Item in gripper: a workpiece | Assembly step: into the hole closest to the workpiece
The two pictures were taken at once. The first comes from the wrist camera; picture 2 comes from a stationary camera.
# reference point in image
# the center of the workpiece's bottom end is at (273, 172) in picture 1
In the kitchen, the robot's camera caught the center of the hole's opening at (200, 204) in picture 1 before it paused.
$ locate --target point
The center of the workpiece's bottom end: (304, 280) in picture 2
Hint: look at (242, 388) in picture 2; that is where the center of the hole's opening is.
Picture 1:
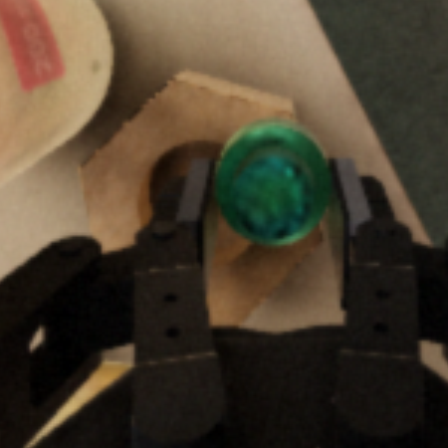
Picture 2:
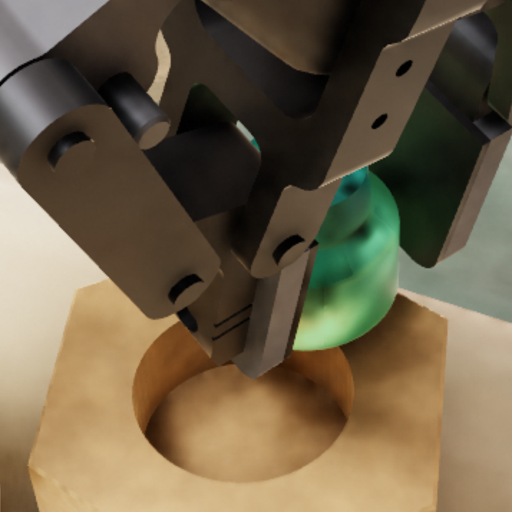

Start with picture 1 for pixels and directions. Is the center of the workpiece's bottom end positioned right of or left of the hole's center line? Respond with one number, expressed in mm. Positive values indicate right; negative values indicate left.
21.2

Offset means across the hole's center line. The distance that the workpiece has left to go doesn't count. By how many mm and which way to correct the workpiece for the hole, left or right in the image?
21.2 mm left

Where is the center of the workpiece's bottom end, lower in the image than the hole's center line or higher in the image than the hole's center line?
Higher

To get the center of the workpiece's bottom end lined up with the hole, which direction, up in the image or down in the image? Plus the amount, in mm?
9.5 mm down

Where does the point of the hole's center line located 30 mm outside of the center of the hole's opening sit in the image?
(185, 237)

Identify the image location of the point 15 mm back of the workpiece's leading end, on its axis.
(273, 185)

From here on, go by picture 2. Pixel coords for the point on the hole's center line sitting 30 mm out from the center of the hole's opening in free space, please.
(232, 269)

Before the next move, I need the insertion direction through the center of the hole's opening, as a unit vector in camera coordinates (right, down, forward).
[0.11, 0.68, 0.72]

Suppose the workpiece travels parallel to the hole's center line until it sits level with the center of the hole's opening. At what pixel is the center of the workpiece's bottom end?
(304, 291)

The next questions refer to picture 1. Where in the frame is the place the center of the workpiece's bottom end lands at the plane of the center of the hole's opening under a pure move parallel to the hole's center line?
(273, 170)

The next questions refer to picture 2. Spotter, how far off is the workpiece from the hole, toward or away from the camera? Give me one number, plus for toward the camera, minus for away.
-20.2 mm

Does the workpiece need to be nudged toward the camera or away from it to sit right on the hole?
Toward it
